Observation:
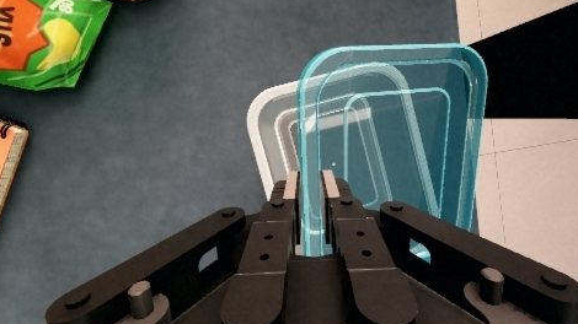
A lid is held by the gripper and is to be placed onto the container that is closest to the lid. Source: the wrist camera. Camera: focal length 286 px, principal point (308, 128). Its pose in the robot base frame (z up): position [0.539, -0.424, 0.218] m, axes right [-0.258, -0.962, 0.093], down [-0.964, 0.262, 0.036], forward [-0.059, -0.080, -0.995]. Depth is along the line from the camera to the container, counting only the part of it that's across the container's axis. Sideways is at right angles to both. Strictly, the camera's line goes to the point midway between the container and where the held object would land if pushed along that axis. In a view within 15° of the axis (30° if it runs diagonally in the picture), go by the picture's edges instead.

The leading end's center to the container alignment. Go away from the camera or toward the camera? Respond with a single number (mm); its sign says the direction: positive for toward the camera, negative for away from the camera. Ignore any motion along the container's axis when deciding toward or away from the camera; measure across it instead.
14.1
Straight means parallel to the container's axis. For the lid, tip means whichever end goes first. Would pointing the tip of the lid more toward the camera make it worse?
Yes
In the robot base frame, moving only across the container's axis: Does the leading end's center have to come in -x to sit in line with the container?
yes
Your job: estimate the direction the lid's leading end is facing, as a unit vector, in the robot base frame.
[0.23, 0.13, -0.96]
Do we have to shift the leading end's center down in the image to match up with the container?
yes
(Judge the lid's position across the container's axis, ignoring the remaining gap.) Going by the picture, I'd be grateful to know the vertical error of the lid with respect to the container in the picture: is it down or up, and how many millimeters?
Up, 19.6 mm
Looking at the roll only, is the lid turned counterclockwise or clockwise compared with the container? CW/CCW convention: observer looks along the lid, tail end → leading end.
clockwise
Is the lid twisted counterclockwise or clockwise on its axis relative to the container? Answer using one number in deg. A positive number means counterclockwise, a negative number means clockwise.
-11
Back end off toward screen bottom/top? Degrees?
Toward screen bottom, 4°
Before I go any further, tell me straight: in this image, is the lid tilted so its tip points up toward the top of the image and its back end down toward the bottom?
Yes
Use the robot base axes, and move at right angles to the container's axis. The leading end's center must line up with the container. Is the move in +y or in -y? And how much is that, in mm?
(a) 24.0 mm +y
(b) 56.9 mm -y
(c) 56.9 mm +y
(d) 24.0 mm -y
a
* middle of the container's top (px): (347, 175)
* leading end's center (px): (391, 167)
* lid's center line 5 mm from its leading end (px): (396, 170)
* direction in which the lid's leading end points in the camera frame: [-0.27, -0.23, 0.93]
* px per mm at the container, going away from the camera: 1.4
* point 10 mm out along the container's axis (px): (351, 178)
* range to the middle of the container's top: 20.4 cm
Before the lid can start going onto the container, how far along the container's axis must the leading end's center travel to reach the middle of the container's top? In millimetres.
Can't tell exactly at this size: probably 11 to 32 mm. A closer look would help.
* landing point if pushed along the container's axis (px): (379, 161)
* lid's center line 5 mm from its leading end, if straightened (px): (394, 168)
